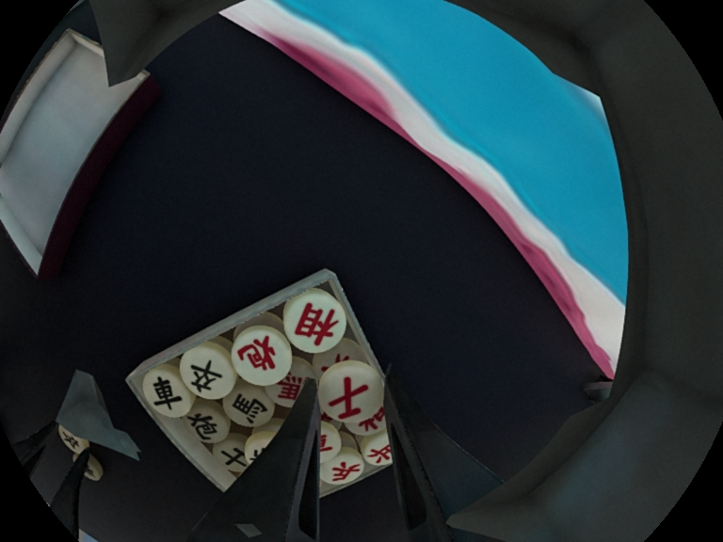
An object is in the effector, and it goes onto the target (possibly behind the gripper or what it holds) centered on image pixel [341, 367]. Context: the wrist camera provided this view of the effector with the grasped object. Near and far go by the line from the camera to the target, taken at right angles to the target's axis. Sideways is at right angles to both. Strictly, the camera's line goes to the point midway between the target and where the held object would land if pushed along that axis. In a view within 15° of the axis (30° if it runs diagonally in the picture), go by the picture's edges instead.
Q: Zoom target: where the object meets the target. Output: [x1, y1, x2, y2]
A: [260, 310, 390, 440]
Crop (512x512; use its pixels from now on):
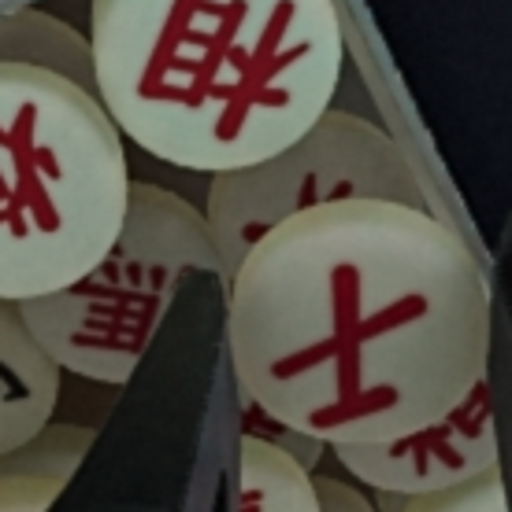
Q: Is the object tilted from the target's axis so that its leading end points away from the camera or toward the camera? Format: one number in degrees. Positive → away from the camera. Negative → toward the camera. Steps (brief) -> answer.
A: Leading end at [358, 305]
10 mm back along its center line: [360, 349]
If it were straight, that would be at [383, 352]
The difference has a component of 10.8 px toward the camera
At about 8.03 px/mm, that's 10.8 / 8.03 = 1.3 mm
Its back end leans asin(1.3 / 10) = 7° that way, so its leading end points away from the camera
=> 7
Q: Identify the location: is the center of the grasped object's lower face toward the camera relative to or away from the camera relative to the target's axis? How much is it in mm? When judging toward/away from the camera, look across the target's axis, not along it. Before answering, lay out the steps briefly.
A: Leading end at [358, 305], target at [323, 228]
Gap along the axis ≈ 18.6 mm
Pushed straight on, it lands at [320, 233]
Its miss has a component of 3.4 px away from the camera
Scale that way ≈ 7.06 px/mm
Offset = 3.4 / 7.06 = 0.5 mm
=> 0.5 mm away
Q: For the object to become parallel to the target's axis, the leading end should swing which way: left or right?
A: left
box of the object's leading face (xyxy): [235, 194, 480, 405]
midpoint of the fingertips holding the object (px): [359, 296]
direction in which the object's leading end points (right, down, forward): [-0.06, -0.04, 1.00]
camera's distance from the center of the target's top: 13.3 cm
